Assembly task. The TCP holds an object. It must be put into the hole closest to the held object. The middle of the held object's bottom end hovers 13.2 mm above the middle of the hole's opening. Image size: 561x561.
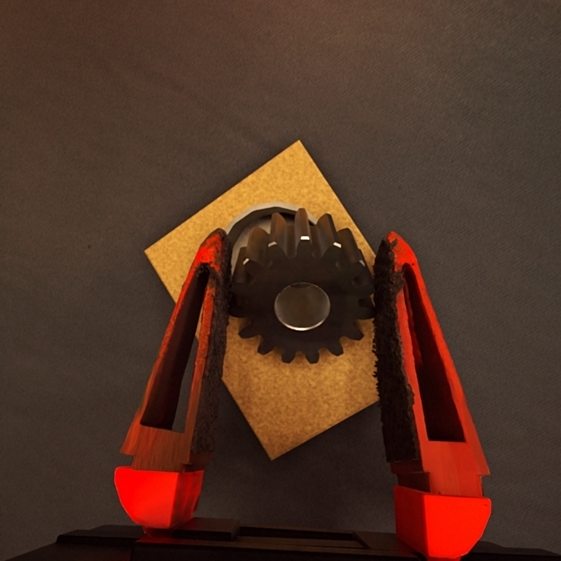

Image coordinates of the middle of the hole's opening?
[273, 264]
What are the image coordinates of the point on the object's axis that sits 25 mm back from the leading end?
[302, 306]
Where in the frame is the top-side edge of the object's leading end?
[300, 207]
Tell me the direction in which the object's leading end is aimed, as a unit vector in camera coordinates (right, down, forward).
[0.02, -0.47, 0.88]
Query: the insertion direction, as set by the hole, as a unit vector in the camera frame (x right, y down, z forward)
[0.18, -0.02, 0.98]
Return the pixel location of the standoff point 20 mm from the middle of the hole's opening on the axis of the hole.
[261, 263]
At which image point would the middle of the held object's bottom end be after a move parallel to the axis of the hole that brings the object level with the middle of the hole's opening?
[304, 268]
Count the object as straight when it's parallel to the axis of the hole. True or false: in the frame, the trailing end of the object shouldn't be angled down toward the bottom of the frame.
True
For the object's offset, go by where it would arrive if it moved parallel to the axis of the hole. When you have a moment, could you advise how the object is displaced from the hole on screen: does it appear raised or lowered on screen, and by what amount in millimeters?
Lowered, 1.6 mm
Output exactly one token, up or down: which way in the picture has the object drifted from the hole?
down
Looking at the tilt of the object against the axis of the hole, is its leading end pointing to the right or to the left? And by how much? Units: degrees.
Left, 8°
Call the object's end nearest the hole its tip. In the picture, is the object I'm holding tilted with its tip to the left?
Yes
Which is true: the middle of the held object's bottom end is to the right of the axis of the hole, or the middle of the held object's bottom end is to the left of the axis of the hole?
Right
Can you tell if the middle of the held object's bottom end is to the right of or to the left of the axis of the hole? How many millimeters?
Right, 11.7 mm
